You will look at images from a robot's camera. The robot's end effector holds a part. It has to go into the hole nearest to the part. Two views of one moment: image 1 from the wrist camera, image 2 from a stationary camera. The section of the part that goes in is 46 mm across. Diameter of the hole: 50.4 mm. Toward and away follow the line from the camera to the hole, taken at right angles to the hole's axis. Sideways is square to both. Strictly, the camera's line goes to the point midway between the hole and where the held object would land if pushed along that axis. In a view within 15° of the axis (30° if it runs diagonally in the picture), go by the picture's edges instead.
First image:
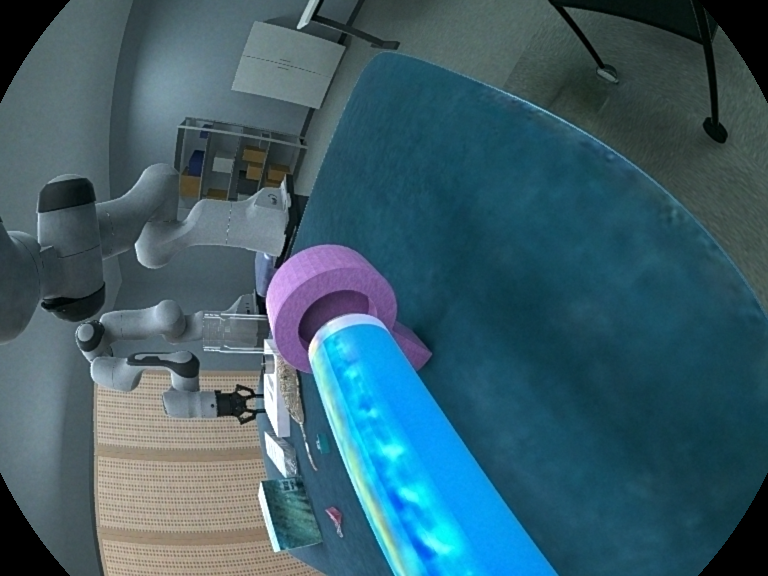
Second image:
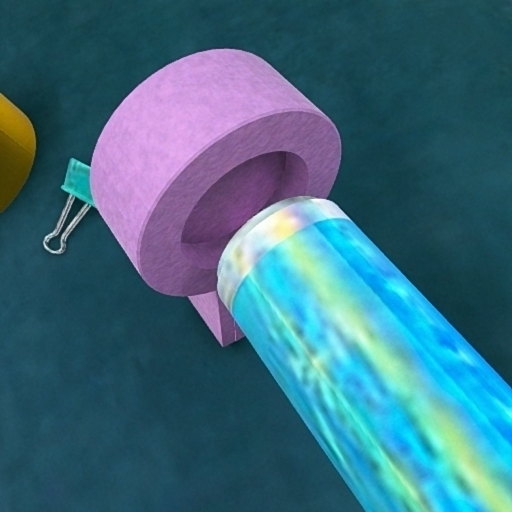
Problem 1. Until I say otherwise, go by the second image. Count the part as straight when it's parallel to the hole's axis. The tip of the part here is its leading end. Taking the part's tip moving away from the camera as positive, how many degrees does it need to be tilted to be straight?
-3°
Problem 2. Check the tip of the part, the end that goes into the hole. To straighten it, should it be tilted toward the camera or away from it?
Toward the camera
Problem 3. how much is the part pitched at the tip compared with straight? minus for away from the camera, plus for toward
-3°
